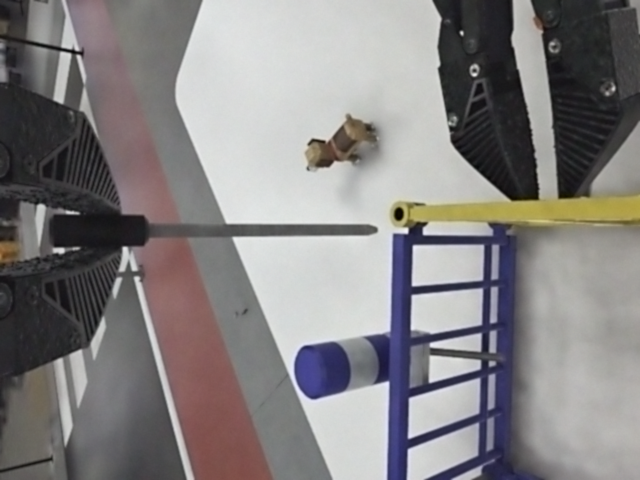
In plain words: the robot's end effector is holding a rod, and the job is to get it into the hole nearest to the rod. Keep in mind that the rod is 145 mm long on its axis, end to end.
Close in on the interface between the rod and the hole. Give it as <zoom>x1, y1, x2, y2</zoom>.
<zoom>320, 190, 430, 300</zoom>
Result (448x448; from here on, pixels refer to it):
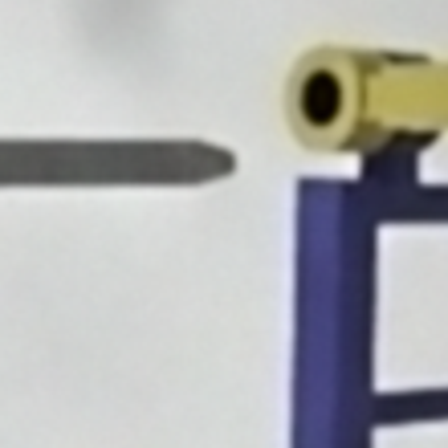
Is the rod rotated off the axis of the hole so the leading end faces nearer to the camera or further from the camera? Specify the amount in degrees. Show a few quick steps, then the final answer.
Leading end at (229, 162)
30 mm back along its center line: (13, 163)
If it were straight, that would be at (41, 158)
The difference has a component of 31.6 px further from the camera
At about 5.35 px/mm, that's 31.6 / 5.35 = 5.9 mm
Its rear end leans asin(5.9 / 30) = 11° that way, so its leading end points nearer to the camera
Answer: nearer, 11°
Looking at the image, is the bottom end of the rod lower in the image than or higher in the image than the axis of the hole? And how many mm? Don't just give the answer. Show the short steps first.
Leading end at (229, 162), hole at (320, 98)
Gap along the axis ≈ 15.9 mm
Pushed straight in, it lands at (319, 164)
Its miss has a component of 66.0 px toward the bottom of the picture
Scale that way ≈ 7.77 px/mm
Offset = 66.0 / 7.77 = 8.5 mm
Answer: lower, 8.5 mm
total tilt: 11°
